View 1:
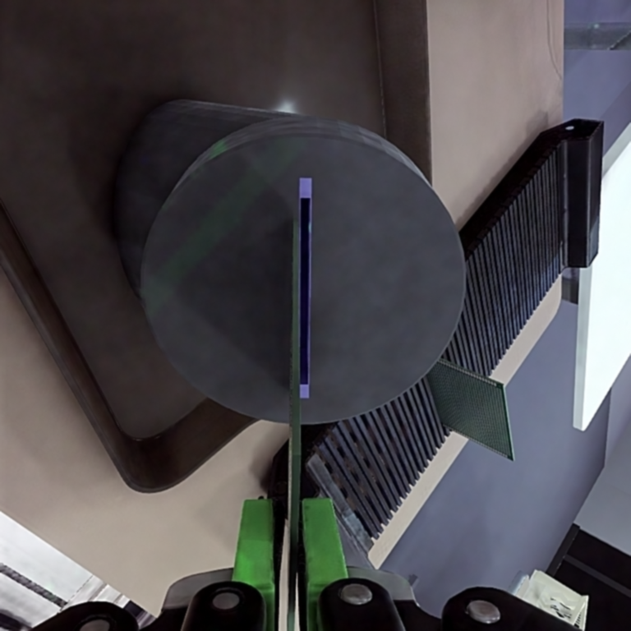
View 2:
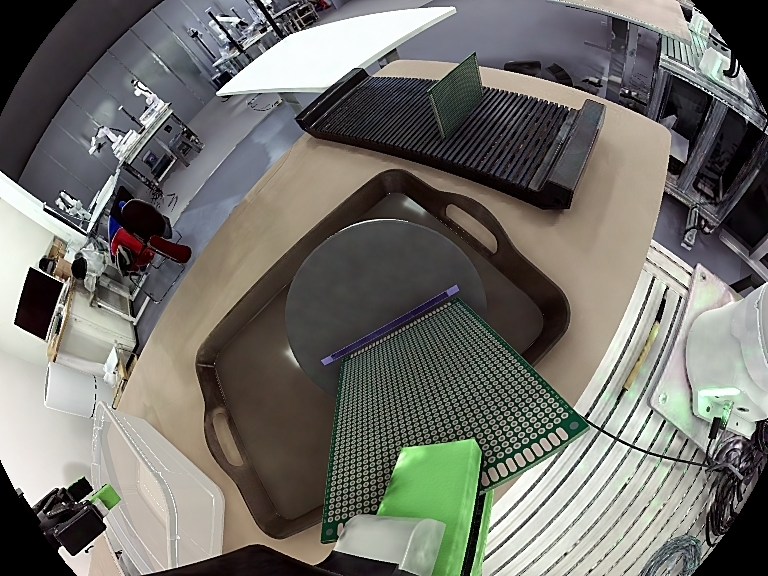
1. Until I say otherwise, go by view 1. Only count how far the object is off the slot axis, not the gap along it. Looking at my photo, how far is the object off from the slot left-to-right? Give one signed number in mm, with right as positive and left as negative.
-4.5 mm
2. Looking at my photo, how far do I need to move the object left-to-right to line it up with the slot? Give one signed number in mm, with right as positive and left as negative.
+4.5 mm
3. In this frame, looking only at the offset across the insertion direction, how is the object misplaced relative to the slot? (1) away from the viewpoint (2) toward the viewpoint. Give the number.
1
